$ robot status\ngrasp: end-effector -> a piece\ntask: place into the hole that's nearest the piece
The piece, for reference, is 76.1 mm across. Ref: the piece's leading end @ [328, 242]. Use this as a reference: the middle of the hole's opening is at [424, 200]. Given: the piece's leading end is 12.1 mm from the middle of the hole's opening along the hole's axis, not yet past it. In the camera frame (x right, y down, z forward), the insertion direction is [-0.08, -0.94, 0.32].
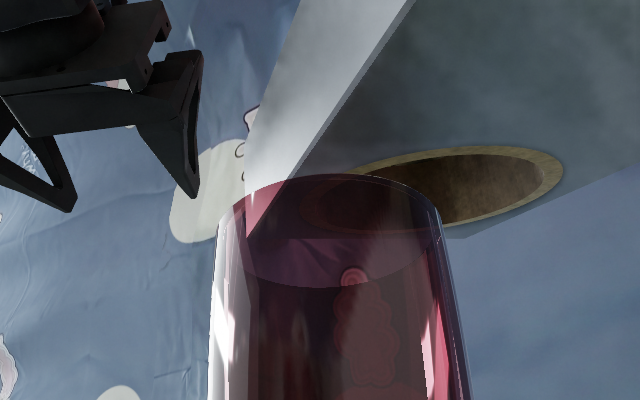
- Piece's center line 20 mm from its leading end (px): [332, 296]
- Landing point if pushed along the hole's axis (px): [325, 208]
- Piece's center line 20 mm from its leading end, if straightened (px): [334, 301]
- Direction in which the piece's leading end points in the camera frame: [-0.05, -0.81, 0.58]
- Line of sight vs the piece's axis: 60 degrees

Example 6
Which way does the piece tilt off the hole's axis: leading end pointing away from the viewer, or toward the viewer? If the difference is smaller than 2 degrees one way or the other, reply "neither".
Away

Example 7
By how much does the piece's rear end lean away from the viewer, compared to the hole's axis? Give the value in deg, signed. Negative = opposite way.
-17
